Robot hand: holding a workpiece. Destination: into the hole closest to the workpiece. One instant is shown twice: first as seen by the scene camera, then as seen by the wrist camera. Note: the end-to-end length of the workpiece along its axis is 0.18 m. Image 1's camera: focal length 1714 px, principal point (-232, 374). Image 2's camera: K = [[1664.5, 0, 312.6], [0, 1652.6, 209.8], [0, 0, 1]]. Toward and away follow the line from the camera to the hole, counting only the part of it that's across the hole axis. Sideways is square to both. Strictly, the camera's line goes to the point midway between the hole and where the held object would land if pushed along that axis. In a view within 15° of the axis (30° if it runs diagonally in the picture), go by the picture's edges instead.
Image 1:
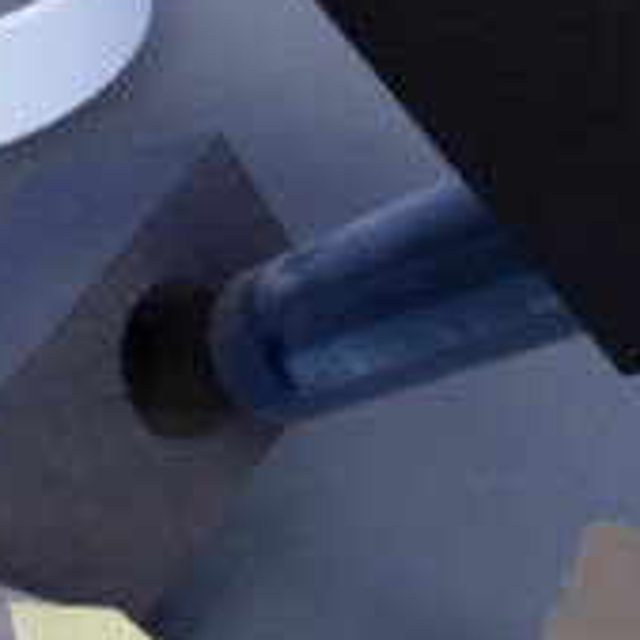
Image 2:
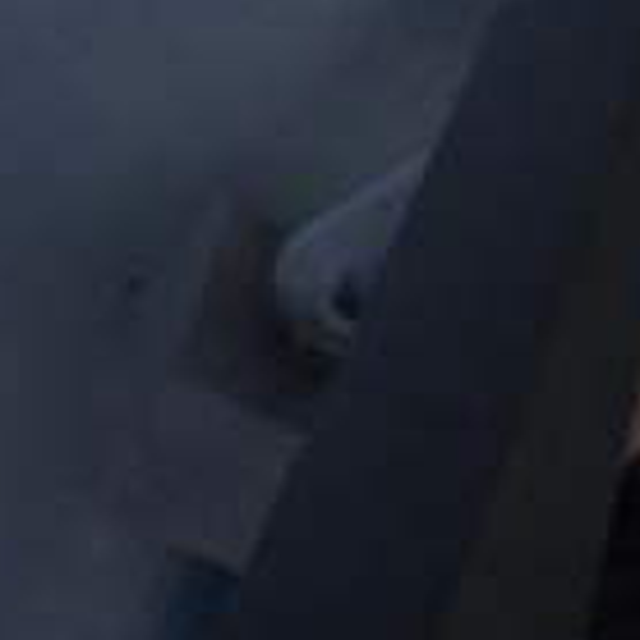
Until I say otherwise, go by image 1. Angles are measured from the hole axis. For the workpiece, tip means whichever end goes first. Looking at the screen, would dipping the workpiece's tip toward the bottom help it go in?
No
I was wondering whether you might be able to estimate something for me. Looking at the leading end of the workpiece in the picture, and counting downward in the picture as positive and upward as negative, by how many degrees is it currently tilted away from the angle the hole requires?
+10°
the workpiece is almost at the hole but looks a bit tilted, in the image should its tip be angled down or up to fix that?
its tip should be angled up.
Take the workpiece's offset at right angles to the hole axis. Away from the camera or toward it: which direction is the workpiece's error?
Away from the camera.
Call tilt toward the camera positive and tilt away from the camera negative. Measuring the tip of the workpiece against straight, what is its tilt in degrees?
-11°
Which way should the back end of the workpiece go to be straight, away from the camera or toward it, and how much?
Away from the camera, 11 degrees.
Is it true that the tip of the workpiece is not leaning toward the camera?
Yes
